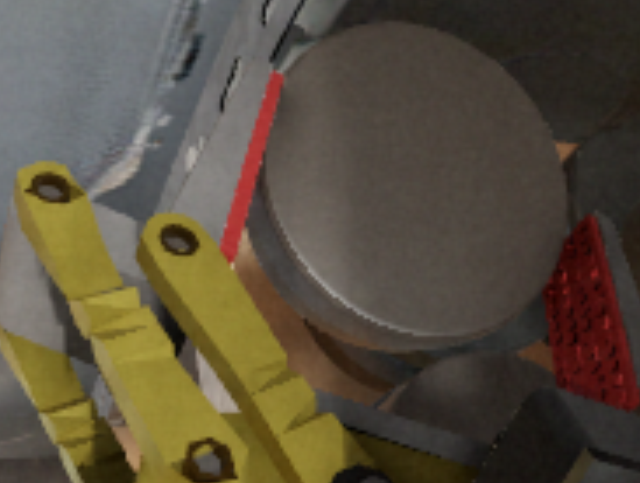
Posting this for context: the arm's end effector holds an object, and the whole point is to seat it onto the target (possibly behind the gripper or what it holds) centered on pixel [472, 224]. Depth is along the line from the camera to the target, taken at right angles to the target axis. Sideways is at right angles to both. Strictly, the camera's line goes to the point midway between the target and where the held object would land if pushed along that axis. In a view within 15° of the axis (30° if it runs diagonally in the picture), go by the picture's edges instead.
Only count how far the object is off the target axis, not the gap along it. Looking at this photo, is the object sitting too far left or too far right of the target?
It's sitting too far left.
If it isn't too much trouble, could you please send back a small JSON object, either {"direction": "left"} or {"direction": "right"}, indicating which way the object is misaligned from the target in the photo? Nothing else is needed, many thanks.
{"direction": "left"}
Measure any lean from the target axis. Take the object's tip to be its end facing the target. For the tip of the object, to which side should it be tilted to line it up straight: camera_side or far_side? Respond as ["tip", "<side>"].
["tip", "camera_side"]
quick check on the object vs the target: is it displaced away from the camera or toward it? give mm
toward the camera, 30.4 mm
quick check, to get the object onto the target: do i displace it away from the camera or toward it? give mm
away from the camera, 30.4 mm
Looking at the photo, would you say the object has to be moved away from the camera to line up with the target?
Yes
